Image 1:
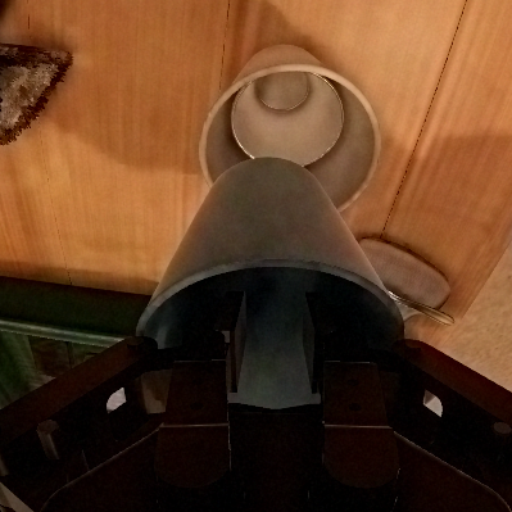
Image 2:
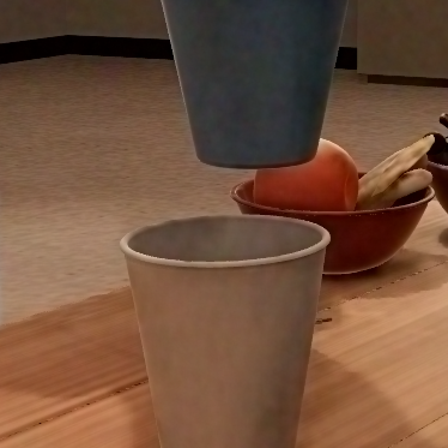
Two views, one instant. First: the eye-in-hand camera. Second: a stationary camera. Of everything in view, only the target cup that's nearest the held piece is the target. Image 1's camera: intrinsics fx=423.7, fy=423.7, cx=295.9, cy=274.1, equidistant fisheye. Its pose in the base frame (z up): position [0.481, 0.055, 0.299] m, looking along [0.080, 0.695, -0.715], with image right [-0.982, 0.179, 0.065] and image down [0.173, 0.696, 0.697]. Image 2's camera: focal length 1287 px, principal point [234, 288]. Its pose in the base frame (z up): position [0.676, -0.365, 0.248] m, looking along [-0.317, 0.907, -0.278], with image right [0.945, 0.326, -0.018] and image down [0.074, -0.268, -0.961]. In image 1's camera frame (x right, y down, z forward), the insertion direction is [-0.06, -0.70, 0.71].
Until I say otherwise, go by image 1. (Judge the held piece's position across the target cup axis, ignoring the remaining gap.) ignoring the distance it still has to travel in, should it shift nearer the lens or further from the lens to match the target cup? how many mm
nearer the lens, 5.9 mm
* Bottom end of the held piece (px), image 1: [266, 205]
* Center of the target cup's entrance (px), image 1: [291, 155]
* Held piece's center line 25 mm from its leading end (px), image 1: [267, 242]
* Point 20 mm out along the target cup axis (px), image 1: [293, 175]
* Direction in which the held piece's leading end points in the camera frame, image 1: [-0.07, -0.70, 0.71]
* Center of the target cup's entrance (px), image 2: [225, 237]
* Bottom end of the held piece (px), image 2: [256, 160]
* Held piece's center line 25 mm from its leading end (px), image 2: [255, 102]
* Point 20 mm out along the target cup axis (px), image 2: [224, 193]
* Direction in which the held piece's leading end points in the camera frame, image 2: [0.02, 0.96, 0.27]
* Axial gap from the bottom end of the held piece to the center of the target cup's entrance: 34.4 mm
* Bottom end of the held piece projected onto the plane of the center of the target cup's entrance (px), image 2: [257, 237]
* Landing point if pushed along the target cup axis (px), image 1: [265, 167]
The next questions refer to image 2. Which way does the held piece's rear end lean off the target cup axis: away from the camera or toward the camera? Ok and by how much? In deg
Away, 1°
